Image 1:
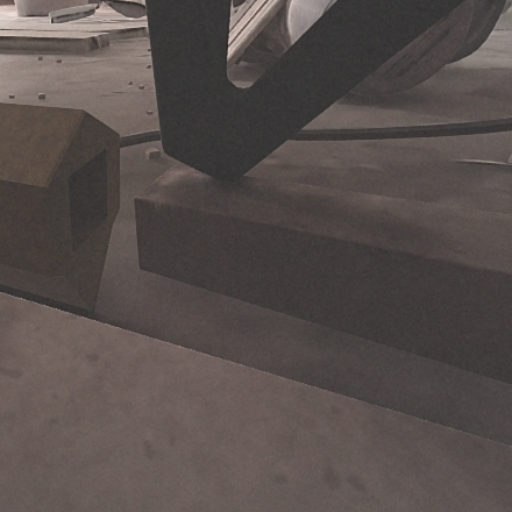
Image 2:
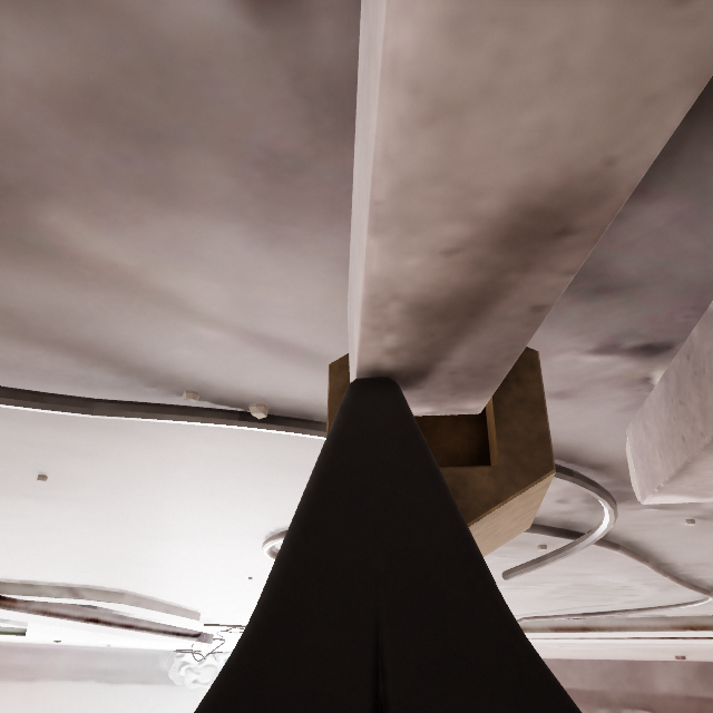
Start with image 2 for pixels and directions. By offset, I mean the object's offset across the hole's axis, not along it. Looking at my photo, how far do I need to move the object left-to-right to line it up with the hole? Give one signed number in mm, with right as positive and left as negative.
+2.0 mm
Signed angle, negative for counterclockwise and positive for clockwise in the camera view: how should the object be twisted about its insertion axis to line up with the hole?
2°
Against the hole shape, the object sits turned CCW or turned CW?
CCW
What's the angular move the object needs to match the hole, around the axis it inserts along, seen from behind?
2 degrees clockwise
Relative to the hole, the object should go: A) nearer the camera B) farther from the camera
A
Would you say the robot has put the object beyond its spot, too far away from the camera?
Yes
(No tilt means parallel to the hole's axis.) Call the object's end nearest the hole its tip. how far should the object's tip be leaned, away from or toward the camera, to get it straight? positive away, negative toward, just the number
-4°
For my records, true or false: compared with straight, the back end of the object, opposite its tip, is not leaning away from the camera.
True
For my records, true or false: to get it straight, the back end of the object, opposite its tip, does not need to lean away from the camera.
False
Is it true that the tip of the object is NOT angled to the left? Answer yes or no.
no
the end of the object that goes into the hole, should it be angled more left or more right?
right
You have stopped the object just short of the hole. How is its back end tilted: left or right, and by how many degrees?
Right, 10°
